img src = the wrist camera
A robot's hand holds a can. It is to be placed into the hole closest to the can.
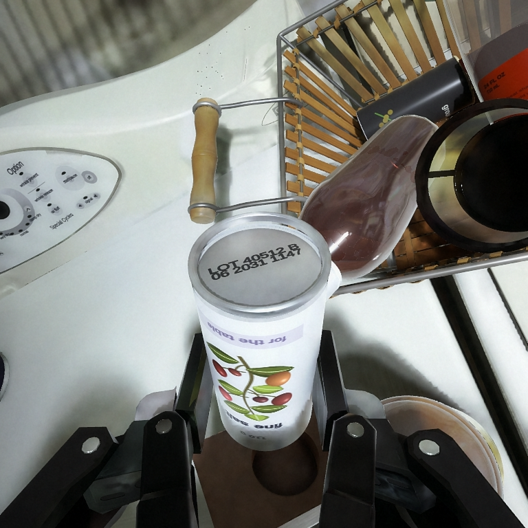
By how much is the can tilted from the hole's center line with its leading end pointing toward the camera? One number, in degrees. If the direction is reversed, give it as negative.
0
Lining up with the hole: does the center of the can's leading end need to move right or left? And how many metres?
right, 0.0112 m
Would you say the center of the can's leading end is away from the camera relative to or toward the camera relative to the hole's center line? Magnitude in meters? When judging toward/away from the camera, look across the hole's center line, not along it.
toward, 0.0145 m
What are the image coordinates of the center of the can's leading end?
(265, 403)
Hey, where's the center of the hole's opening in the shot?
(285, 458)
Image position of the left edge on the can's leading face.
(220, 401)
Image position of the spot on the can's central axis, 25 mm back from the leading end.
(264, 374)
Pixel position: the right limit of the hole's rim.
(319, 460)
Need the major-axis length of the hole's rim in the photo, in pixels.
72 px
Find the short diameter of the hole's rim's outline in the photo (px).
68 px
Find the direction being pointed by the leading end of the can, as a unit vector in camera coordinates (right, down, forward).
[0.02, 0.71, 0.70]
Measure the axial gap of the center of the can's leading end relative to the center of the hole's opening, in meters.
0.1006 m
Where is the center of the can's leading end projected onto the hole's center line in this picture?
(291, 375)
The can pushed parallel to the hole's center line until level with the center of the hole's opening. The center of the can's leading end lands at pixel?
(266, 481)
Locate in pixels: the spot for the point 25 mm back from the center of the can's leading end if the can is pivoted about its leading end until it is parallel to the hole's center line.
(265, 373)
